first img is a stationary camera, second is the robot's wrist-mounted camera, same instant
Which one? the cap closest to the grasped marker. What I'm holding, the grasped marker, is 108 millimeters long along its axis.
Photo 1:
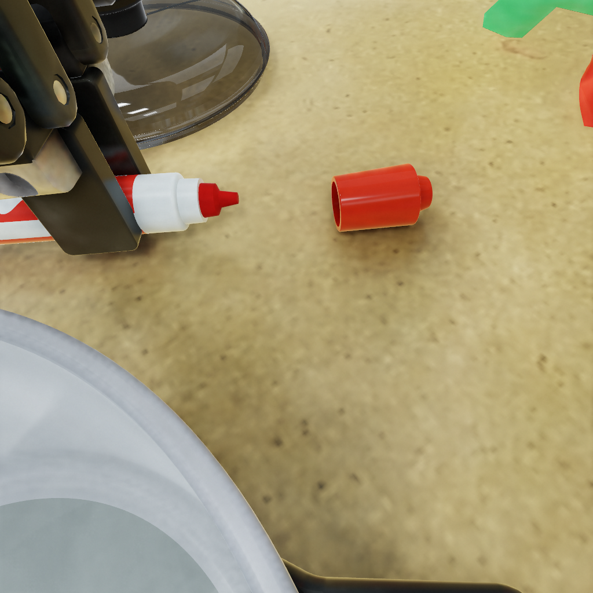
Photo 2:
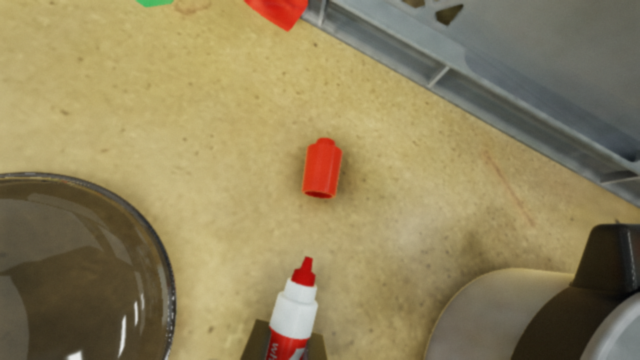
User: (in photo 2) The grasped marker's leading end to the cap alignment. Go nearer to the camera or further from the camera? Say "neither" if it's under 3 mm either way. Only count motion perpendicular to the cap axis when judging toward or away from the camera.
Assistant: Further

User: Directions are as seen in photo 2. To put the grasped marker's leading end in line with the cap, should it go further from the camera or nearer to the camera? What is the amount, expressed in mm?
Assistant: Further, 6.6 mm

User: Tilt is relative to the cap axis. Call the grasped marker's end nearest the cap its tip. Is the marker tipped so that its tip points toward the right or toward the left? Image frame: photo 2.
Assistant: Its tip points toward the right.

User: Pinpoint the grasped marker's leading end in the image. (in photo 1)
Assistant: (237, 198)

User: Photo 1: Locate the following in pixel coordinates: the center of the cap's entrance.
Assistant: (335, 204)

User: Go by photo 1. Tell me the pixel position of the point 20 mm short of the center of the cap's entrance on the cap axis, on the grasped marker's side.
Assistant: (269, 213)

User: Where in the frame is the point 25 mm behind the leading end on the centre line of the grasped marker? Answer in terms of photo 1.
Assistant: (151, 204)

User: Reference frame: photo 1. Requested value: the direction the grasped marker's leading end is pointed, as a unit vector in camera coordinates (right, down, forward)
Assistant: [1.00, -0.06, -0.05]

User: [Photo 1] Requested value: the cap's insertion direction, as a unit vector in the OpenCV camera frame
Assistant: [0.99, -0.14, 0.04]

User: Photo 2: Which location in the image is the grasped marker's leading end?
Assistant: (309, 257)

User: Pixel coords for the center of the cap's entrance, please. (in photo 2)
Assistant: (318, 194)

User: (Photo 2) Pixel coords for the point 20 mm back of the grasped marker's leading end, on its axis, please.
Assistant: (295, 309)

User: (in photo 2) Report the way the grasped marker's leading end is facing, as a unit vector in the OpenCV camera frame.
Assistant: [0.26, -0.93, 0.25]

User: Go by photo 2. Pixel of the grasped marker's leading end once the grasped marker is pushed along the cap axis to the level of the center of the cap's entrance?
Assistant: (318, 191)

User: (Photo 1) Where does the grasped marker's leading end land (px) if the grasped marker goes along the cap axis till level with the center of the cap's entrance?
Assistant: (335, 185)
